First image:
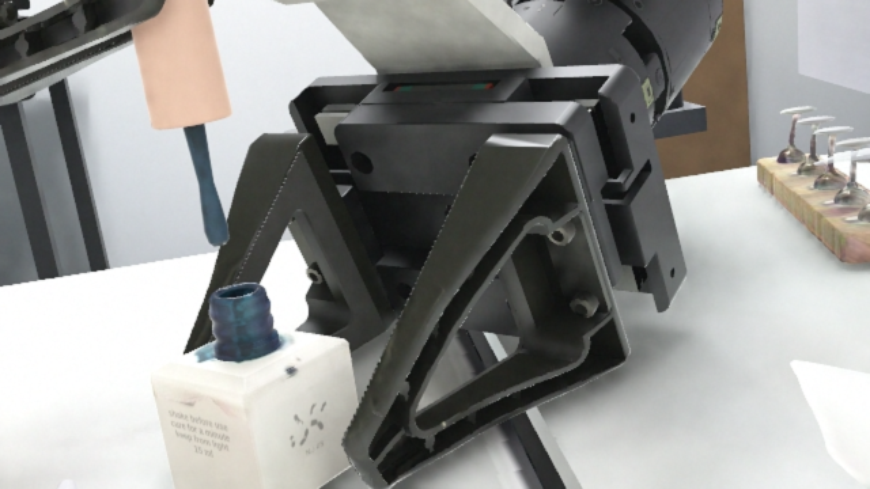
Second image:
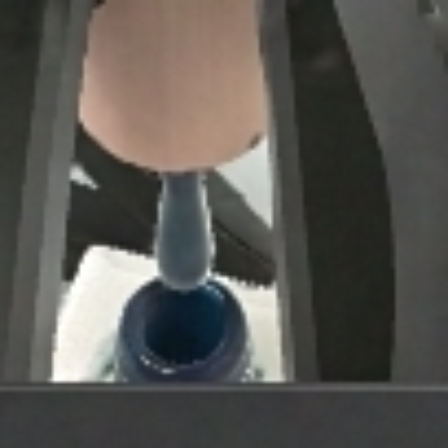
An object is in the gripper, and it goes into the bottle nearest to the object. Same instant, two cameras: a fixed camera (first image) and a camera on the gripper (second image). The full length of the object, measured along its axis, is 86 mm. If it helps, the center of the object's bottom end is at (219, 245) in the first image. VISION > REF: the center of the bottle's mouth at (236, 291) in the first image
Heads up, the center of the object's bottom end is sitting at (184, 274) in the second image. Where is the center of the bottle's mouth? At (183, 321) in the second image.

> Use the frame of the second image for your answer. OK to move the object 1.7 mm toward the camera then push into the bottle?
No. That move goes the wrong way. Shift the object 1.7 mm away from the camera. Then guide it straight in.
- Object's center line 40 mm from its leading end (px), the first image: (175, 42)
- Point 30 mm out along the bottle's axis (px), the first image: (208, 144)
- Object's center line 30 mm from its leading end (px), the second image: (179, 41)
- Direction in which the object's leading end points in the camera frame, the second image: [0.01, 0.71, 0.70]
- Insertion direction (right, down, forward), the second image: [0.01, 0.73, 0.68]
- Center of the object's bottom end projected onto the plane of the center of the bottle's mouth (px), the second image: (185, 339)
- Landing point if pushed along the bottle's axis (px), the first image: (228, 291)
